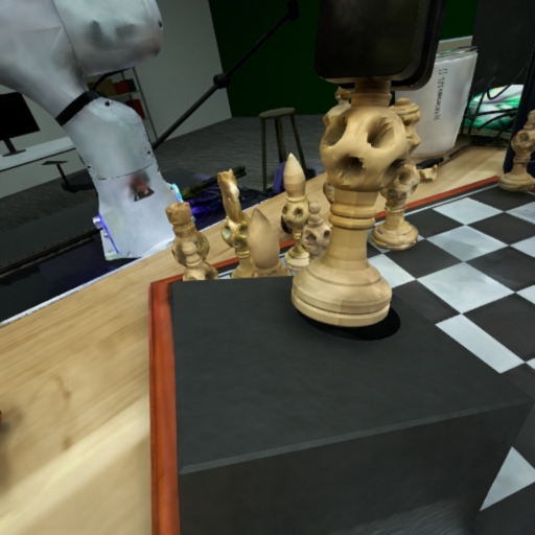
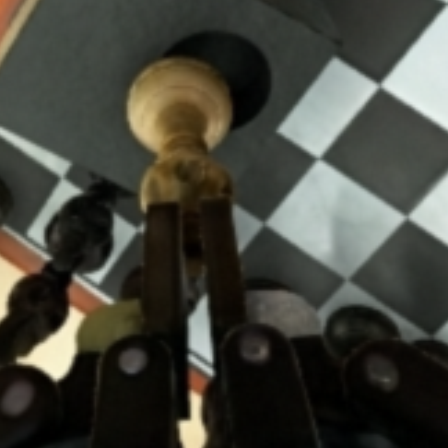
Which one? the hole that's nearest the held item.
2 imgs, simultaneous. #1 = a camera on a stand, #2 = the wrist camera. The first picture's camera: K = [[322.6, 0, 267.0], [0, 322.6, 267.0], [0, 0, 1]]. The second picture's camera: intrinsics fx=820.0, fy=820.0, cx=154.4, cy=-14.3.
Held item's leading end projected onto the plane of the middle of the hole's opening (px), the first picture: (334, 322)
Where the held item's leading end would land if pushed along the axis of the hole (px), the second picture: (178, 88)
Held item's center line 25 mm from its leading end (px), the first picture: (349, 221)

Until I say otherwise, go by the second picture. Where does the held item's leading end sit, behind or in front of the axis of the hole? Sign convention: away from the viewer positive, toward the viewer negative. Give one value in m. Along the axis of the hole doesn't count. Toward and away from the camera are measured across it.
0.000
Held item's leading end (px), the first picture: (338, 303)

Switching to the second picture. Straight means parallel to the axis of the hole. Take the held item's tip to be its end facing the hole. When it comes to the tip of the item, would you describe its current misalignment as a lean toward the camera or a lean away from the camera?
Away
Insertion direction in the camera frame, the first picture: [-0.07, 0.92, 0.38]
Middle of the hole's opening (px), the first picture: (346, 310)
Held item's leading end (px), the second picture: (179, 101)
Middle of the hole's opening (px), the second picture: (212, 84)
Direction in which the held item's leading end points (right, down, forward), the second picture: [-0.01, -0.36, 0.93]
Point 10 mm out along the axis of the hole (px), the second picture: (215, 102)
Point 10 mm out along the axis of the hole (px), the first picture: (351, 282)

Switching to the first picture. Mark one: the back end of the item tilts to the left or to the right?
left

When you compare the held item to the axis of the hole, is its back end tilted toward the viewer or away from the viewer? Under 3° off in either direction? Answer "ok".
ok
